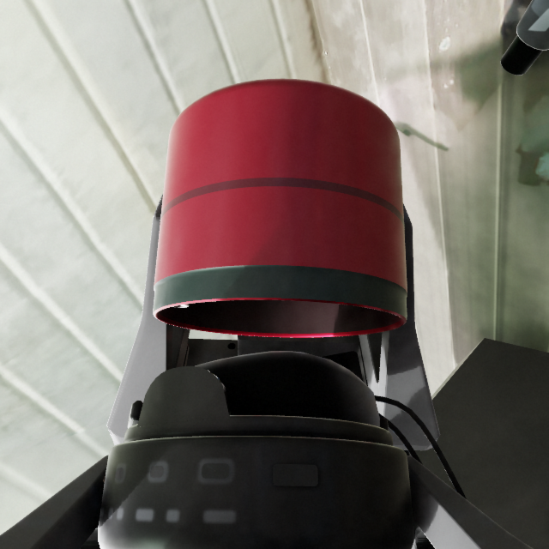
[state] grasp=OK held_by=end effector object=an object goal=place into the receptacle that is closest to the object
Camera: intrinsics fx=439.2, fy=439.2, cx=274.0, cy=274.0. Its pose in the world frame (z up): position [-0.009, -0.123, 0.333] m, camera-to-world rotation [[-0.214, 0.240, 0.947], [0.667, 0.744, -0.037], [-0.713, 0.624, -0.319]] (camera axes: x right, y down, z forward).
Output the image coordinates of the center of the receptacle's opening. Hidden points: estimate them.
(279, 322)
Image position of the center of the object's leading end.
(276, 366)
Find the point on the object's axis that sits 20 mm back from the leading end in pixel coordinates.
(275, 449)
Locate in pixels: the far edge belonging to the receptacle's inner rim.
(278, 336)
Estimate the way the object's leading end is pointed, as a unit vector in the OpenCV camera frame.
[0.01, -0.89, 0.46]
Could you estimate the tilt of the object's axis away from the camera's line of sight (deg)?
75
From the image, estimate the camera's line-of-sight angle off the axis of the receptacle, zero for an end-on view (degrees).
82
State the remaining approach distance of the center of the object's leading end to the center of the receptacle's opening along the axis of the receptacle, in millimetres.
11.4 mm
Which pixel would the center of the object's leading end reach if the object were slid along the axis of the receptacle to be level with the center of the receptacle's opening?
(277, 322)
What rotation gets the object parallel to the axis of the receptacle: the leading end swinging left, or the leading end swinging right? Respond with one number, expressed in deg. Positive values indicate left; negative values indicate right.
-1
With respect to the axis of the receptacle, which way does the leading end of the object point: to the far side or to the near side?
far side
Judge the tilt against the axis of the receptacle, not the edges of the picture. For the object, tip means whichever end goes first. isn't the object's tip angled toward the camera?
no
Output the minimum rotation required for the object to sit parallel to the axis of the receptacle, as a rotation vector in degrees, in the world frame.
[-2, 9, -9]
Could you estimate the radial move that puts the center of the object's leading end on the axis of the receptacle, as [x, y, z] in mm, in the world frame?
[0.2, 0.4, -0.4]
